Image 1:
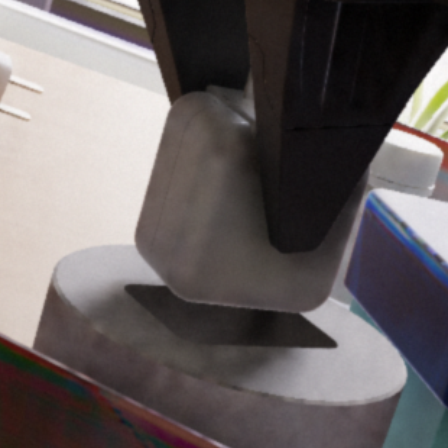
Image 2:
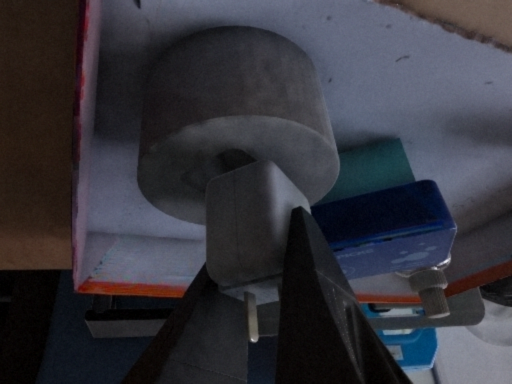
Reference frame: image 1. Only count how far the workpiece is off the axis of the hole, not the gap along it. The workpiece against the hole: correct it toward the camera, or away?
toward the camera

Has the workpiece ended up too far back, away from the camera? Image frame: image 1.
Yes

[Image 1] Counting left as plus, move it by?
-3.3 mm

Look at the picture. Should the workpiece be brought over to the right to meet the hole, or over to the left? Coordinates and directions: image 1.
right

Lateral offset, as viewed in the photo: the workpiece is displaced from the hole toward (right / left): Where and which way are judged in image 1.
Left

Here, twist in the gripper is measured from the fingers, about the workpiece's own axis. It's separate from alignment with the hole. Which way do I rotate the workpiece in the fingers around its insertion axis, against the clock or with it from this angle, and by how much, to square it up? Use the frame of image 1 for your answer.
Against the clock, 8°

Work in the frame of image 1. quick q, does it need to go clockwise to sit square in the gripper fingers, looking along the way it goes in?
no

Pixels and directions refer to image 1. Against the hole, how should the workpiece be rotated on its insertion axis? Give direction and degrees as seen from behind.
Anticlockwise 8°

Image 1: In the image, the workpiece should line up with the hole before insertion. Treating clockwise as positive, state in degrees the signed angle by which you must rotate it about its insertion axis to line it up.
-8°
